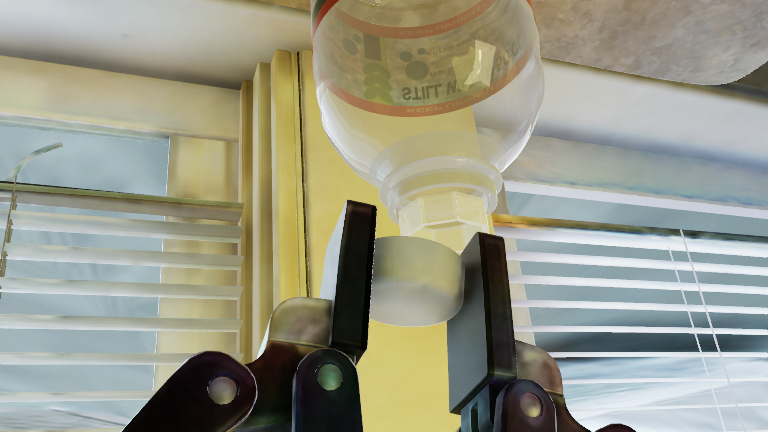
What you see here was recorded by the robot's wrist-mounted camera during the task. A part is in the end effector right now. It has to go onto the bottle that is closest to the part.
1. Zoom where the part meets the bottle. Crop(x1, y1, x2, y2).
crop(240, 90, 560, 410)
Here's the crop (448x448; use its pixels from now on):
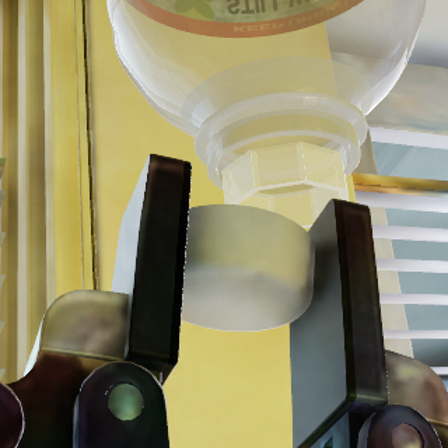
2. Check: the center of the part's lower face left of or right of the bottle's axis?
Left
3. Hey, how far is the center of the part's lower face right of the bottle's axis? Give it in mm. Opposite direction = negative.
-10.3
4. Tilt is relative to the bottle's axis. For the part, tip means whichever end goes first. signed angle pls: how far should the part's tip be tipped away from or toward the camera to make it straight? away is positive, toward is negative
-8°
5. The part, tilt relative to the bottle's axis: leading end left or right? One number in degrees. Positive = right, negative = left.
+8
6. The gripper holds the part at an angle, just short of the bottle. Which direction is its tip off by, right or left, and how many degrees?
Right, 8 degrees
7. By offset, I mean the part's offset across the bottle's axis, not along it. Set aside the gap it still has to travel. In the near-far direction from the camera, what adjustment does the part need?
Move it farther from the camera.
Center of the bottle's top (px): [288, 207]
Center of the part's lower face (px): [233, 244]
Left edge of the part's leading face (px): [153, 242]
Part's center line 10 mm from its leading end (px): [229, 297]
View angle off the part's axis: 62 degrees
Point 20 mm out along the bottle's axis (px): [301, 316]
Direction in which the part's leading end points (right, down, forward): [0.09, -0.84, 0.54]
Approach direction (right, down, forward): [-0.07, -0.90, 0.43]
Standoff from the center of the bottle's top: 6.6 mm
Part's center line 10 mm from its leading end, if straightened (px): [238, 299]
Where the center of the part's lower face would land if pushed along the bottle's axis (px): [230, 210]
